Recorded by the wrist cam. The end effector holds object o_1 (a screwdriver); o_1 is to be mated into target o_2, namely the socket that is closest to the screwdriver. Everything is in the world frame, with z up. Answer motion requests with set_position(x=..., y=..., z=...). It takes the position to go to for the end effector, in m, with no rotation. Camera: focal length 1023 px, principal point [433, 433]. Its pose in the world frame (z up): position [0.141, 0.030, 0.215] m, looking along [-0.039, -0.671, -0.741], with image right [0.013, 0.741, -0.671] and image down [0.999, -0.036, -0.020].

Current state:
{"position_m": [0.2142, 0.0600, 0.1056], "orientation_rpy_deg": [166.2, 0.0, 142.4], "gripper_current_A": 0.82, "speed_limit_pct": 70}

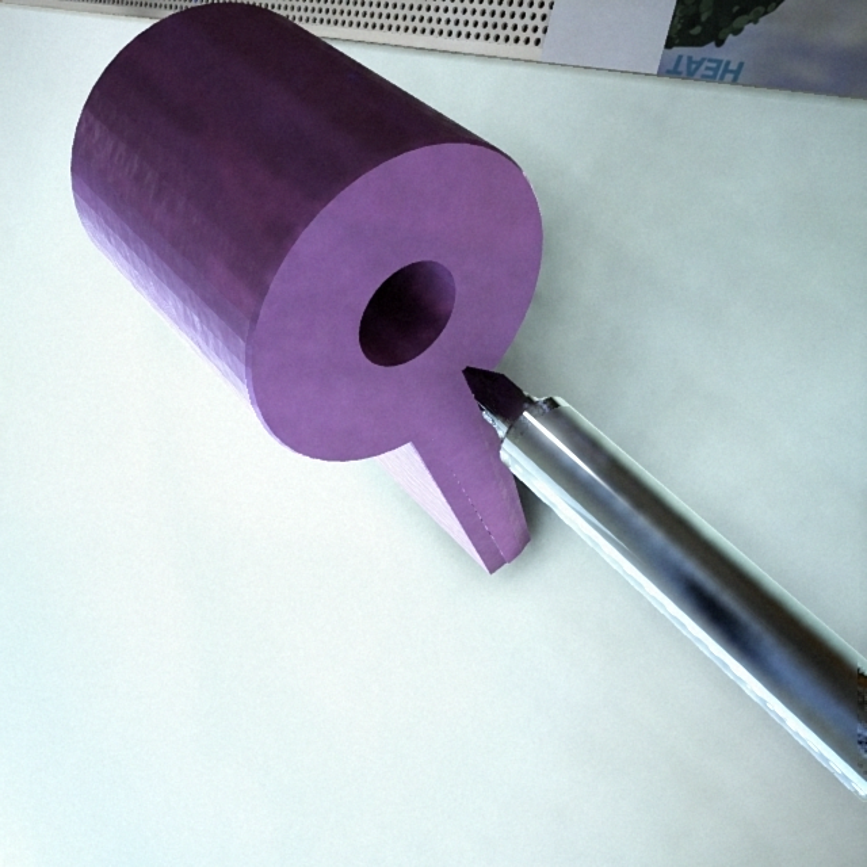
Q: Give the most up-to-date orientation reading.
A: [166.2, 0.0, 142.4]

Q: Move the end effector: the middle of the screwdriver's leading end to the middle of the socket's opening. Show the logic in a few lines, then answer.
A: Now at [0.2142, 0.0600, 0.1056]
Move by [-0.0060, -0.0030, 0.0060]
x: 0.2142 - 0.0060 = 0.2082
y: 0.0600 - 0.0030 = 0.0570
z: 0.1056 + 0.0060 = 0.1116
So: set_position(x=0.2082, y=0.0570, z=0.1116)
